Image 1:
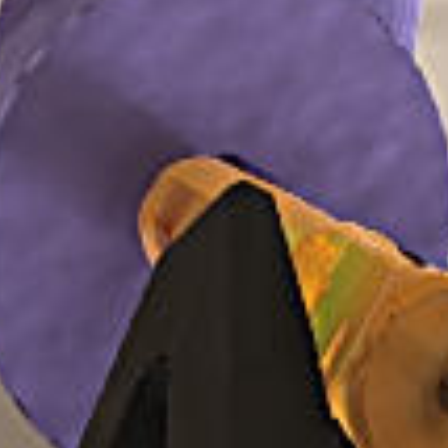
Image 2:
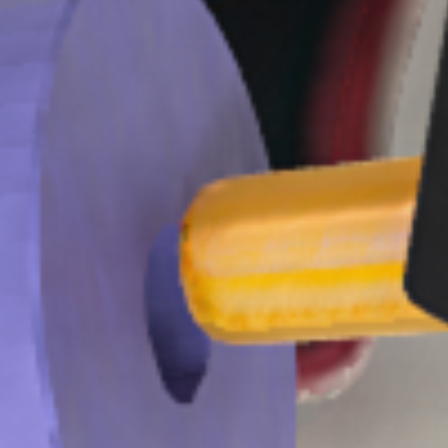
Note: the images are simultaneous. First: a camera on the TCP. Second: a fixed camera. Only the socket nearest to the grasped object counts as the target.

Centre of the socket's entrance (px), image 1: (227, 220)
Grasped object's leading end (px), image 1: (190, 214)
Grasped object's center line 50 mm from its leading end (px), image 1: (428, 375)
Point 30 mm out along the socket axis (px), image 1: (353, 306)
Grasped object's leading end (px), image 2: (196, 265)
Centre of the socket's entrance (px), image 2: (177, 314)
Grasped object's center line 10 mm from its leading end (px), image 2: (322, 253)
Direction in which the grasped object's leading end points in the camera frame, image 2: [-0.92, 0.07, 0.38]
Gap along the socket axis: 0.1 cm
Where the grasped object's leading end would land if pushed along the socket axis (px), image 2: (186, 266)
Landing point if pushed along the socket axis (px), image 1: (187, 213)
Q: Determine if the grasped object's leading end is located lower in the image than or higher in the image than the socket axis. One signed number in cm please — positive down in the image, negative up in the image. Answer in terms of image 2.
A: -0.4
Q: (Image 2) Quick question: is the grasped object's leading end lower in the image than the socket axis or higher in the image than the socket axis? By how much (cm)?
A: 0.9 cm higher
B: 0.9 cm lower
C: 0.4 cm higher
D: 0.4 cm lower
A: C
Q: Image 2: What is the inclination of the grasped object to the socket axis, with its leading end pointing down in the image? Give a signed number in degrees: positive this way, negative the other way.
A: -0.5
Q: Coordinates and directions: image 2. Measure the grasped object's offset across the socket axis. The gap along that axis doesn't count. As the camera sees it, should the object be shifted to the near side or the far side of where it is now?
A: the near side
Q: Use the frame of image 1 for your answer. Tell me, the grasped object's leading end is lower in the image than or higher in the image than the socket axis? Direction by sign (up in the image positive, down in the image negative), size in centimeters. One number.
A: 0.1
